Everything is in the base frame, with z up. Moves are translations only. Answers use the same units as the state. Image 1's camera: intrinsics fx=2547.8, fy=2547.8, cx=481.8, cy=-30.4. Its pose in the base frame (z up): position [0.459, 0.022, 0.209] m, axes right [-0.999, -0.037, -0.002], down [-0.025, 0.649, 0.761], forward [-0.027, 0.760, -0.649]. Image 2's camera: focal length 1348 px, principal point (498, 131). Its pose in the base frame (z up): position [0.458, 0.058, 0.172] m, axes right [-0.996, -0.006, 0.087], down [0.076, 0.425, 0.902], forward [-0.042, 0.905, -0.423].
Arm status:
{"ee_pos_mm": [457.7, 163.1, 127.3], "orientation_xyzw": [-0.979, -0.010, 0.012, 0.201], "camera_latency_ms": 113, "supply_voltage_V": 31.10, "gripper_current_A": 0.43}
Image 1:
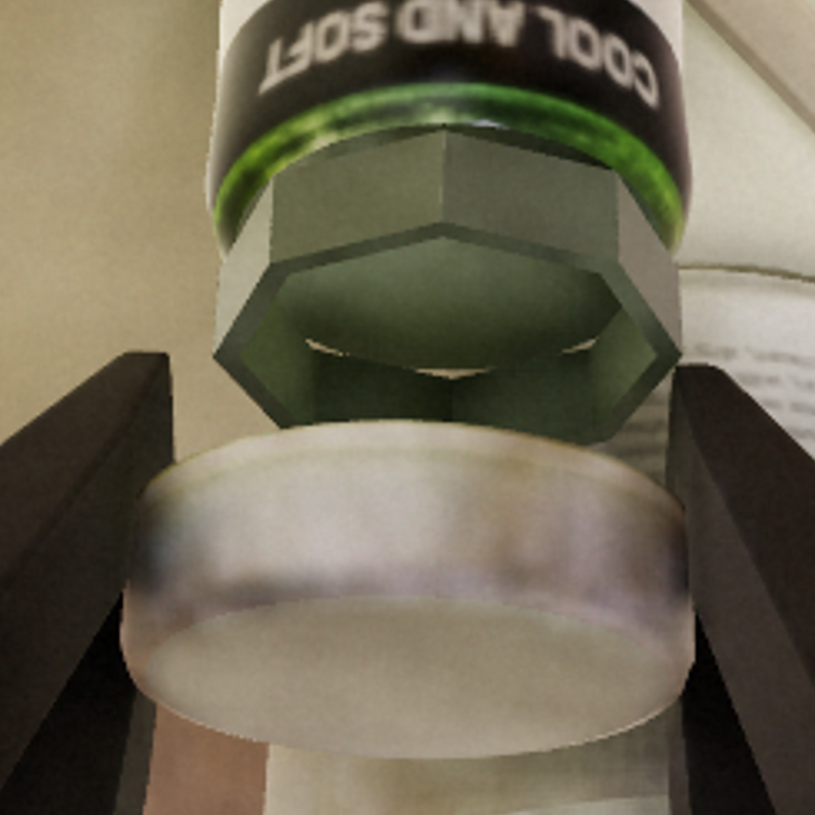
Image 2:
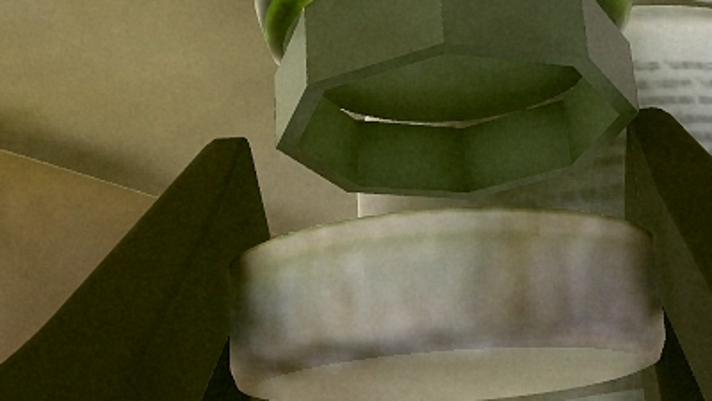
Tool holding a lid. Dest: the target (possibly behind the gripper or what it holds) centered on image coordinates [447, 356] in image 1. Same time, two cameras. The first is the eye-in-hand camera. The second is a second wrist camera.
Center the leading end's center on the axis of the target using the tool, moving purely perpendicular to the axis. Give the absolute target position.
[455.9, 157.4, 127.3]
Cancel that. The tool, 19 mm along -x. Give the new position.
[438.7, 163.1, 127.3]
